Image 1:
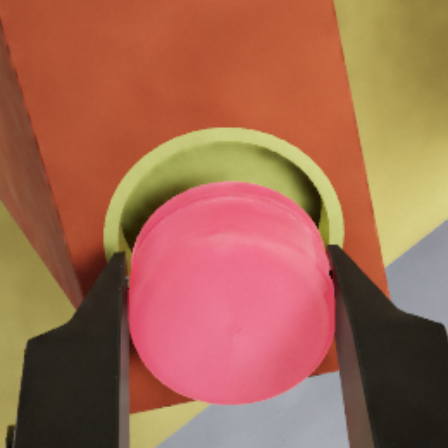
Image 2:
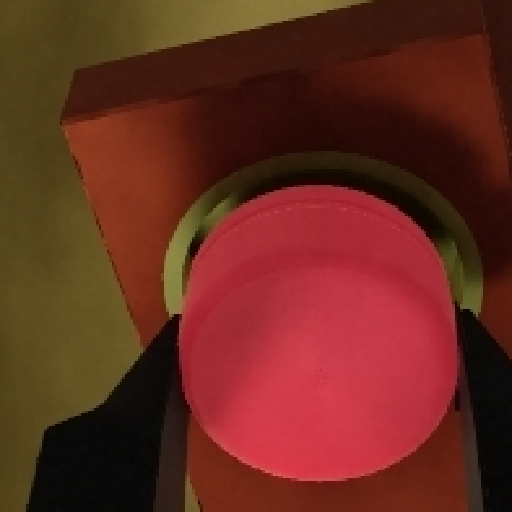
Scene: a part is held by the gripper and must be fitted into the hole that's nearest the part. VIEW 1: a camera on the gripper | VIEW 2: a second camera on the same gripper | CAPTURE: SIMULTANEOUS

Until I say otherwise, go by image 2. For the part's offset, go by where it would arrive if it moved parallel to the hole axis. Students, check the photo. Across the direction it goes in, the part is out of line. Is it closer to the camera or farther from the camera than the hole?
Closer

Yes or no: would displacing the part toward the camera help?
No

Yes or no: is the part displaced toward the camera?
Yes

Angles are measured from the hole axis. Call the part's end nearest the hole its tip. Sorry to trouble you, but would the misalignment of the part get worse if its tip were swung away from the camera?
Yes

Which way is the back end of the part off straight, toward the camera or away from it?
Toward the camera, by 4°.

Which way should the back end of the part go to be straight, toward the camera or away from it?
Away from the camera, by 4°.
